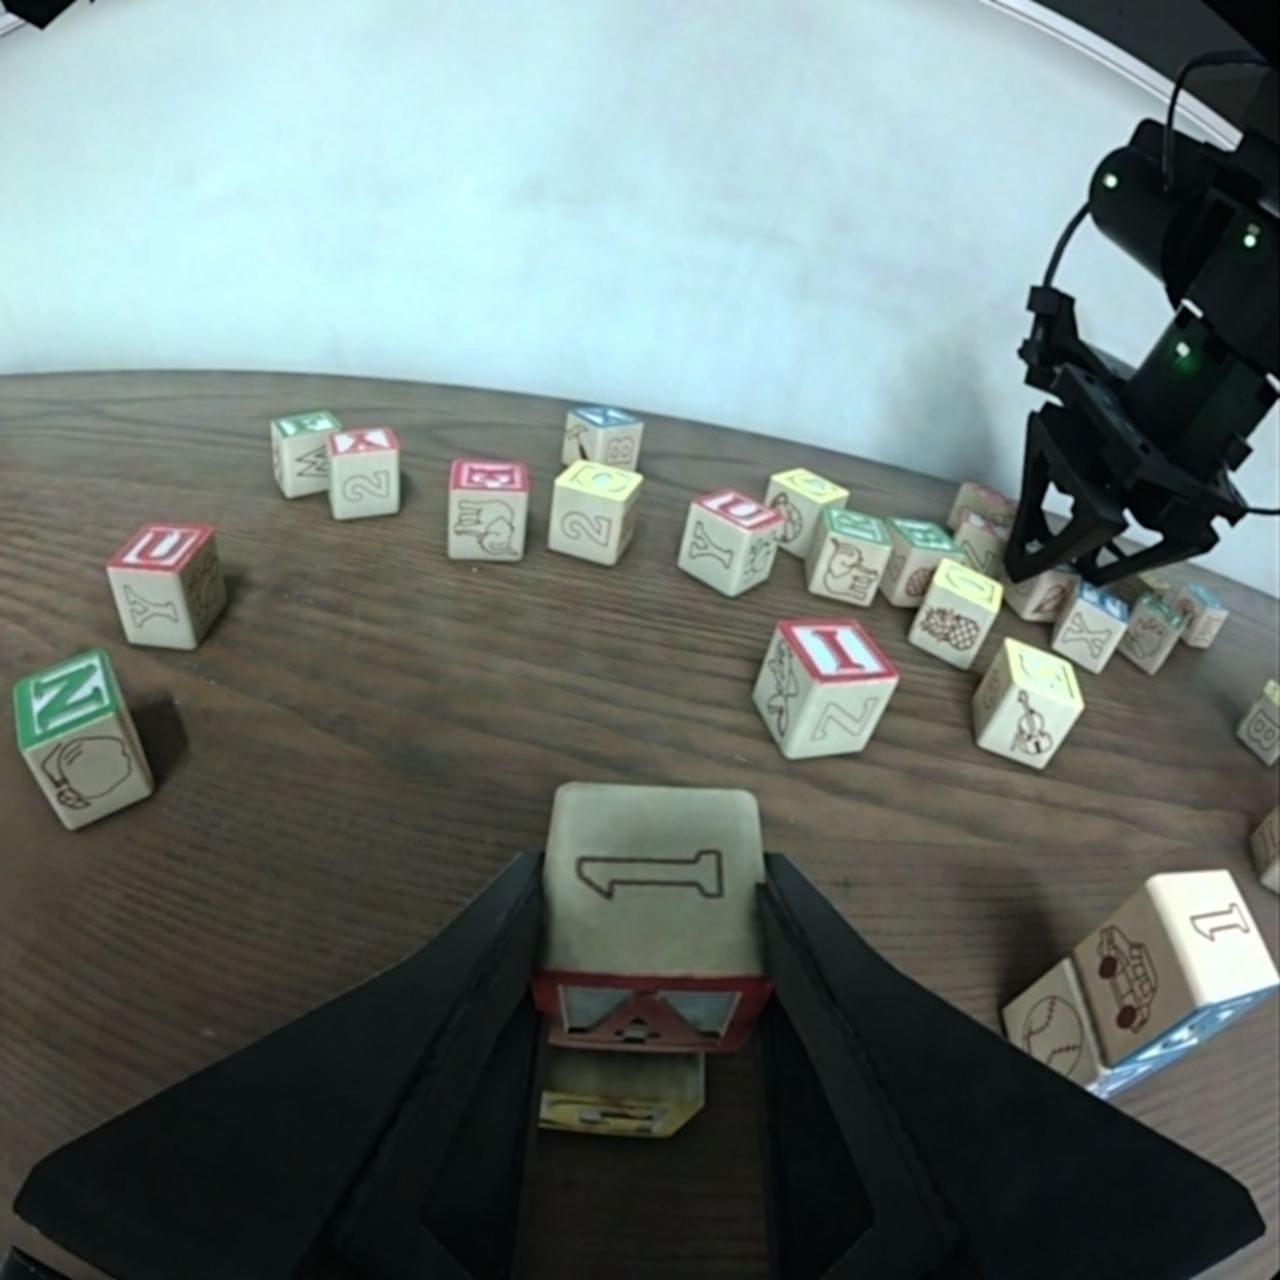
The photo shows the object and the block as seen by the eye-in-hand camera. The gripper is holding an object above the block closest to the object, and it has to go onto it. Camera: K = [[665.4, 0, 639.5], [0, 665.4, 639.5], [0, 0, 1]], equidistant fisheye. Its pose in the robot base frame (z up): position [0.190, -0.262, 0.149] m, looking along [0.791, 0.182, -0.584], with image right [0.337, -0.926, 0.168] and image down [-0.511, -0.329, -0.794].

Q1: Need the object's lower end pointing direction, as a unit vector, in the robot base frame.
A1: [0.06, -0.12, -0.99]

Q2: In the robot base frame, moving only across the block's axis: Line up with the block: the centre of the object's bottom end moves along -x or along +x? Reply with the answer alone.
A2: -x

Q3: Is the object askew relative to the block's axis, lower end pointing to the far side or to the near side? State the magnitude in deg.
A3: 3 degrees to the far side

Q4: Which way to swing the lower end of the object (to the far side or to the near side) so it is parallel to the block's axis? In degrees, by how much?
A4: 3 degrees to the near side

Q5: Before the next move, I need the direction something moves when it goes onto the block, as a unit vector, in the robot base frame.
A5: [0.00, 0.00, -1.00]

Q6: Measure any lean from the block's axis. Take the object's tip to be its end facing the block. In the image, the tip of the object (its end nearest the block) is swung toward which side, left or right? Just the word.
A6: right

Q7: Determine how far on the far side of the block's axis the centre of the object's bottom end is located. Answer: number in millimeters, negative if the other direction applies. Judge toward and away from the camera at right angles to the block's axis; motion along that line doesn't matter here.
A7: 8.0

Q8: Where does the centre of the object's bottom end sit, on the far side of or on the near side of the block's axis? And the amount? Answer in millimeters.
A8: 8.0 mm to the far side

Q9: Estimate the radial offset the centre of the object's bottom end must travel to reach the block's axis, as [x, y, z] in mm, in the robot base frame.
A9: [-8.0, 1.4, 0.0]

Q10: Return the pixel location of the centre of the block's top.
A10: [616, 1012]

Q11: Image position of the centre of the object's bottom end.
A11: [645, 967]

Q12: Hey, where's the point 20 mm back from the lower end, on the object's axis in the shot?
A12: [651, 910]

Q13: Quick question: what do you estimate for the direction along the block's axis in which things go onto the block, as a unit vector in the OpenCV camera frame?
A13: [-0.17, 0.79, 0.58]

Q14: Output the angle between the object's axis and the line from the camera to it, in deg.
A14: 25

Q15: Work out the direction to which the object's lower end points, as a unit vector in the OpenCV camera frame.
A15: [-0.04, 0.80, 0.60]

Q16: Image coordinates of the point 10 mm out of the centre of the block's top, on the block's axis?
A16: [626, 990]

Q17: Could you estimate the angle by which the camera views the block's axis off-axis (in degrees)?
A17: 23

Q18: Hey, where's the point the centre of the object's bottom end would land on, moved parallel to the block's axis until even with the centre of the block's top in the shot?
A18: [641, 977]

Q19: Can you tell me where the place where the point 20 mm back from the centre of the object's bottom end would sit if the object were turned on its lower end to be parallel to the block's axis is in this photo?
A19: [670, 909]
